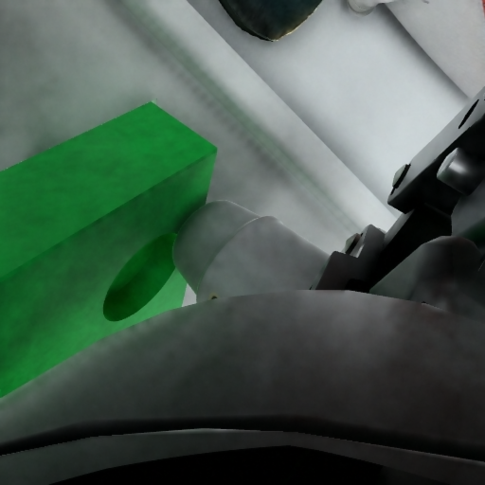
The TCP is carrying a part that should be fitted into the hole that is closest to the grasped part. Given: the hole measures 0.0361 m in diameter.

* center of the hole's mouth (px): (144, 277)
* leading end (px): (197, 229)
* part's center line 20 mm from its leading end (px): (239, 264)
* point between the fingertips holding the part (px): (330, 334)
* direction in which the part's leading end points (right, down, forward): [-0.72, -0.58, 0.39]
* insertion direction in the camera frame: [-0.76, -0.57, 0.30]
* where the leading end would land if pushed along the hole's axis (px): (192, 225)
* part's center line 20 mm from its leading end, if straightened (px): (242, 264)

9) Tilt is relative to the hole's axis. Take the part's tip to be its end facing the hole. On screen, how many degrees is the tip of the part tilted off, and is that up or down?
2.5°, up

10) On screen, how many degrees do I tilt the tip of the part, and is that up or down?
2.5°, down

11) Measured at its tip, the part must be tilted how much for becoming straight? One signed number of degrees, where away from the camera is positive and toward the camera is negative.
-5.2°

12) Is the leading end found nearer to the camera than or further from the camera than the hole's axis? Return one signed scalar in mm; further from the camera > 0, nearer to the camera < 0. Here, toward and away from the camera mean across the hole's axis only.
+3.2

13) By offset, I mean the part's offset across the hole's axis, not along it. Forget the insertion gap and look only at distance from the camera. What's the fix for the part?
Move it toward the camera.
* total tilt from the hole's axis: 5.7°
